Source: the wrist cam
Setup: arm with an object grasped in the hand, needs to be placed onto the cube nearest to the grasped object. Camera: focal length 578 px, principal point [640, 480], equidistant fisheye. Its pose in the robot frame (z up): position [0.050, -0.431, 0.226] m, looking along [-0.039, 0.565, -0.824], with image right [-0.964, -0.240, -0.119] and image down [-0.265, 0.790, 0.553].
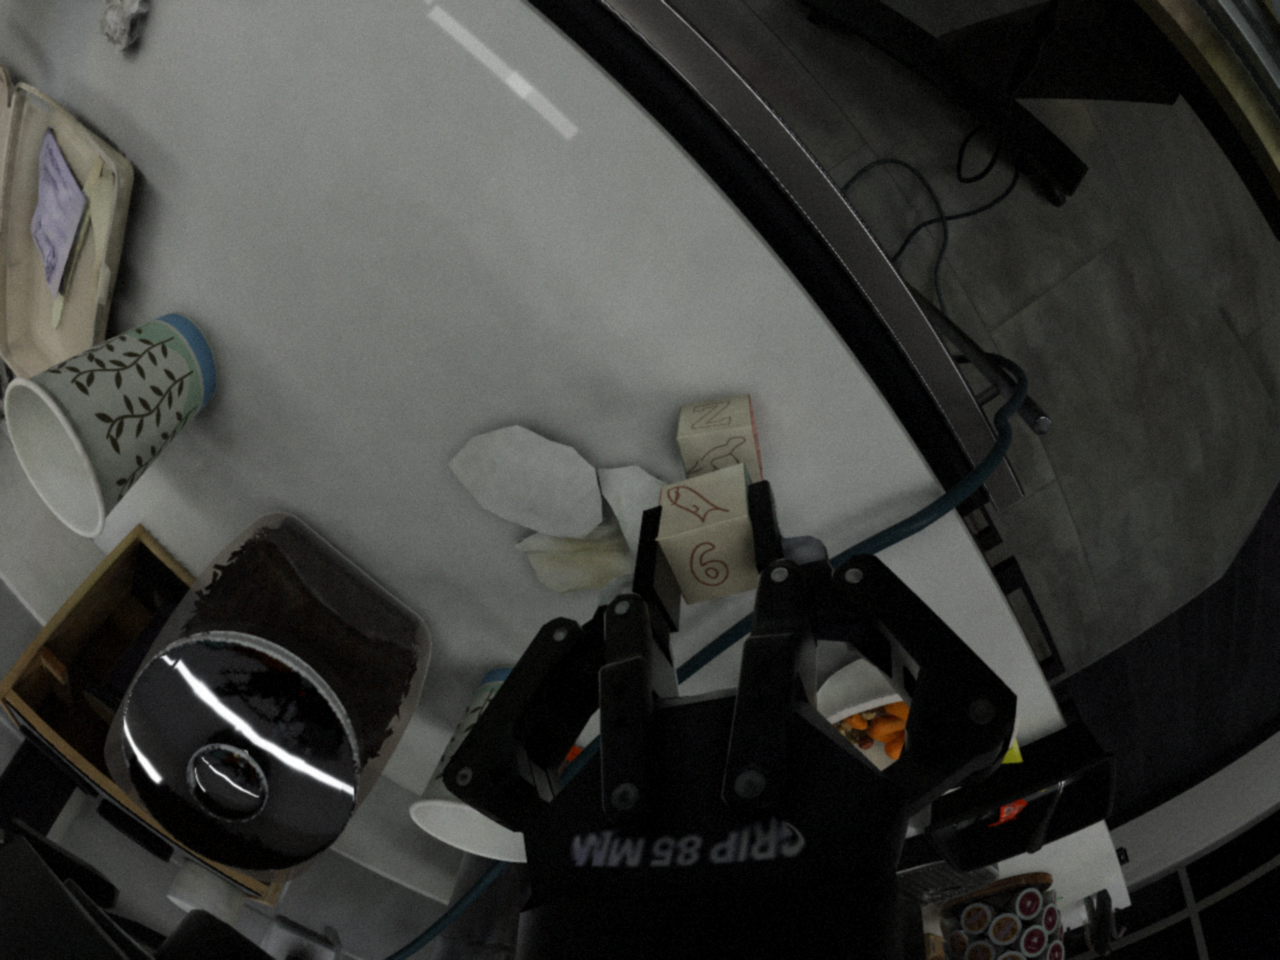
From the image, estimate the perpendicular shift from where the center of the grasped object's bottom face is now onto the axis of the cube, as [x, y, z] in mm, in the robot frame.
[-2.0, 1.0, 0.0]
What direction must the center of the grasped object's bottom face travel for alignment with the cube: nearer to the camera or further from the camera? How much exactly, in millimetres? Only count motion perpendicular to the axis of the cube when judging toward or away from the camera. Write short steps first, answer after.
Leading end at [716, 507], cube at [721, 464]
Gap along the axis ≈ 31.4 mm
Pushed straight on, it lands at [717, 460]
Its miss has a component of 3.4 px nearer to the camera
Scale that way ≈ 2.14 px/mm
Offset = 3.4 / 2.14 = 1.6 mm
Answer: Further, 1.6 mm
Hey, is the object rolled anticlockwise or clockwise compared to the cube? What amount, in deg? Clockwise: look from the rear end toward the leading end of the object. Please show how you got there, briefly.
Across its leading end, its midline runs from [676, 519] to [757, 495]
Matched to the cube, that would run from [674, 514] to [759, 501]
So it's rolled about 9° anticlockwise
Answer: Anticlockwise, 9 degrees
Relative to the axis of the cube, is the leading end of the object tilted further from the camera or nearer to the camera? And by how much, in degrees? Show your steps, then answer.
If it were straight, the object would be seen about 36° from end-on
It's seen about 36° from end-on
Its rear end leans 36 - 36 = 0°
Answer: 0 degrees
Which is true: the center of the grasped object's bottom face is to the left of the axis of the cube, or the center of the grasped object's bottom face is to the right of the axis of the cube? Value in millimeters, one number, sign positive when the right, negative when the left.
-1.6
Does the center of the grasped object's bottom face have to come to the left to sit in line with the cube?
No
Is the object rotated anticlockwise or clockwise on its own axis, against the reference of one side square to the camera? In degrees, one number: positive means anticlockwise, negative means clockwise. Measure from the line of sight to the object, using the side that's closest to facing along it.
+19
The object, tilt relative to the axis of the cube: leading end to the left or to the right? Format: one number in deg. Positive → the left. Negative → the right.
+1
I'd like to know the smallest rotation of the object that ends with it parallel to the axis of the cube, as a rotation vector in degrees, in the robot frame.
[0, 1, 0]
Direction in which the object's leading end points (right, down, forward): [0.11, -0.55, 0.83]
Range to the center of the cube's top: 23.1 cm
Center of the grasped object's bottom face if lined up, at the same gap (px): [721, 511]
